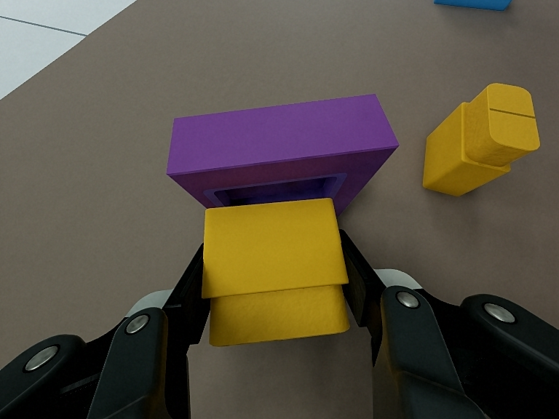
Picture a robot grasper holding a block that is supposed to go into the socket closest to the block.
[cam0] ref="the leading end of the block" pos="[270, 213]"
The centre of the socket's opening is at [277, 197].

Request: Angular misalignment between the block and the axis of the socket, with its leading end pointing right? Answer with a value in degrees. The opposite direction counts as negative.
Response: 1
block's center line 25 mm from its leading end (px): [274, 259]
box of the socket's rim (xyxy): [211, 175, 338, 213]
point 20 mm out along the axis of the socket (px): [281, 230]
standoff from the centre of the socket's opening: 9.5 mm
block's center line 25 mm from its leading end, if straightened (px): [275, 259]
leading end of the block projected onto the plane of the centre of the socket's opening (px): [269, 198]
